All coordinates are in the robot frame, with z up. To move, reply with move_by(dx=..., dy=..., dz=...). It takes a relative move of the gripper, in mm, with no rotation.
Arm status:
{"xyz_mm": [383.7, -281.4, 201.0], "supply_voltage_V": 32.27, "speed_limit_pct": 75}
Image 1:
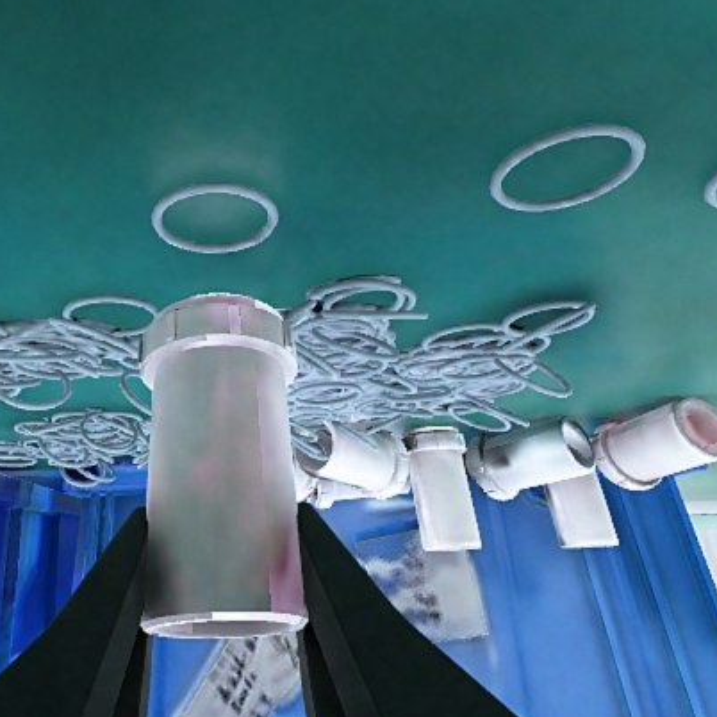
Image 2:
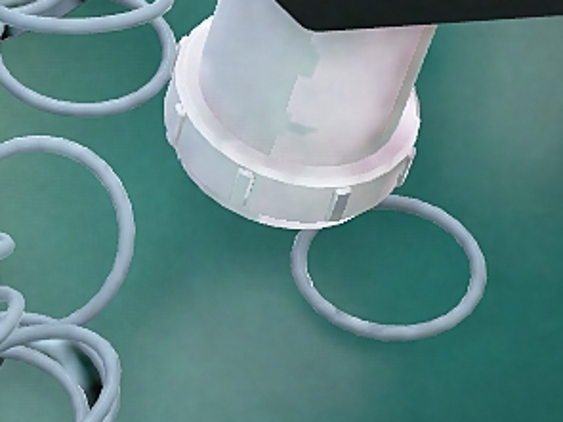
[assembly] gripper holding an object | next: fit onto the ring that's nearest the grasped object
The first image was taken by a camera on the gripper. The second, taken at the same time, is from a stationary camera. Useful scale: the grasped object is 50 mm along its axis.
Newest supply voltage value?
32.27 V

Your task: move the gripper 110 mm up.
move_by(dx=0.0, dy=0.0, dz=110.0)

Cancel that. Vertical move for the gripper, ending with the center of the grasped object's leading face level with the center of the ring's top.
move_by(dx=0.0, dy=0.0, dz=-15.1)
